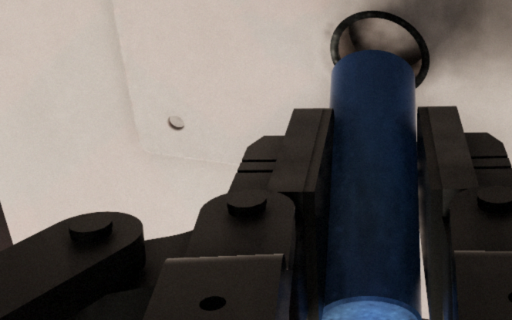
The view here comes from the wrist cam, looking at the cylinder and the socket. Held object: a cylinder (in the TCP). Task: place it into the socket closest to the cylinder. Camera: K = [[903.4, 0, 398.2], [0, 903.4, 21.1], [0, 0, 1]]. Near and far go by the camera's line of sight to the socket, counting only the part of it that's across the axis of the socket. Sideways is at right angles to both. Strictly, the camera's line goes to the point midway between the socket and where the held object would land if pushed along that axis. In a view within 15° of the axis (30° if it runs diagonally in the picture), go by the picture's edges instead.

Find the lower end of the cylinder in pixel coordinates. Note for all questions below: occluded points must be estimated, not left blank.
[373, 75]

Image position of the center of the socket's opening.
[379, 55]

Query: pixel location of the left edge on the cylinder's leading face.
[331, 67]

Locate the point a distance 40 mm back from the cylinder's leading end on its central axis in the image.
[370, 267]

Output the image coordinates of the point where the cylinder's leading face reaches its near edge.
[387, 49]

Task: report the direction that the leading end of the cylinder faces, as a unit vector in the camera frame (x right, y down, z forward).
[-0.01, -0.72, 0.69]

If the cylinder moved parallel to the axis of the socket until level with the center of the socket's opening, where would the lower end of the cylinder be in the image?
[378, 62]

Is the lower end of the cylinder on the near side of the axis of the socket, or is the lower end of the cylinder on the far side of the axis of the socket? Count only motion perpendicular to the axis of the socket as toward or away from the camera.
Far side

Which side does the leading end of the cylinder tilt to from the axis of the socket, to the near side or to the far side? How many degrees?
Near side, 11°

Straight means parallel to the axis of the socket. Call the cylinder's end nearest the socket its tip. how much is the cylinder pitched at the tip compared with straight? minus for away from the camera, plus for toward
+11°

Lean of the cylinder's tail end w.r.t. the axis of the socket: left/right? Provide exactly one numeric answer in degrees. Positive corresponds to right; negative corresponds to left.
17

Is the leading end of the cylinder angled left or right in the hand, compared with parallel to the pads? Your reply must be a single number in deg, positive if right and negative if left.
1

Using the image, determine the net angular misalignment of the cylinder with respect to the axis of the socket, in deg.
20°
